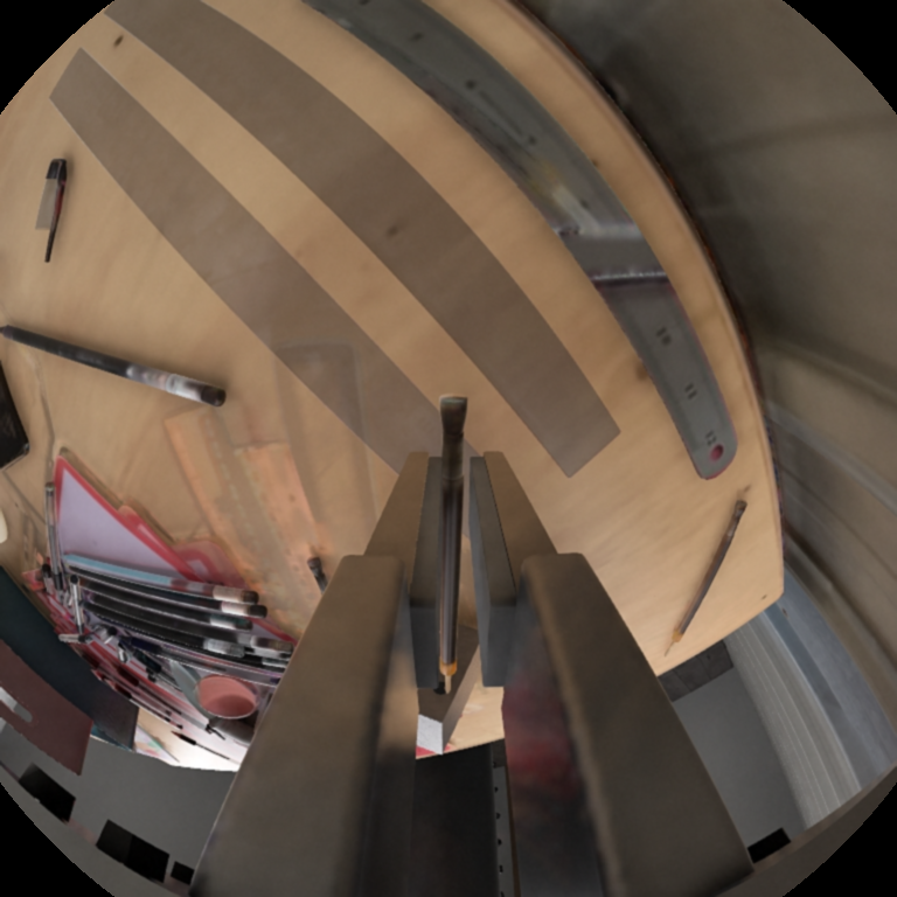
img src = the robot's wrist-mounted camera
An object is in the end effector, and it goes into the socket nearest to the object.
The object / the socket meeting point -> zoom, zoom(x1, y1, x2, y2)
zoom(390, 650, 510, 770)
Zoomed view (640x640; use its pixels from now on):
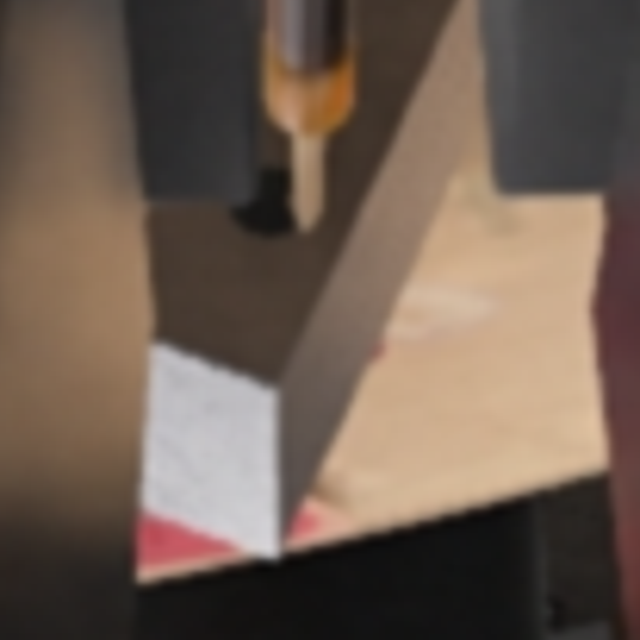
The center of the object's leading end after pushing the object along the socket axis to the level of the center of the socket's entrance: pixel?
[305, 234]
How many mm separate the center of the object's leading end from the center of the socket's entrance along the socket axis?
2 mm
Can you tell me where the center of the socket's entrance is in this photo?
[269, 201]
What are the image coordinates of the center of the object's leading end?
[306, 225]
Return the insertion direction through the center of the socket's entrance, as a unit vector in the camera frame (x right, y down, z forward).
[-0.01, 0.89, 0.46]
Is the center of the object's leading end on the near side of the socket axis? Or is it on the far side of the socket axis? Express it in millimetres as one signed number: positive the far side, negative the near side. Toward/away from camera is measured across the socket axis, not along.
-3
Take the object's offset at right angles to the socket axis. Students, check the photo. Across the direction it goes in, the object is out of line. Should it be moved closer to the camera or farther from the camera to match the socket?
Farther
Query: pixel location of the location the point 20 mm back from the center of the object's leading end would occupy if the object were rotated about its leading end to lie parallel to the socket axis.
[309, 108]
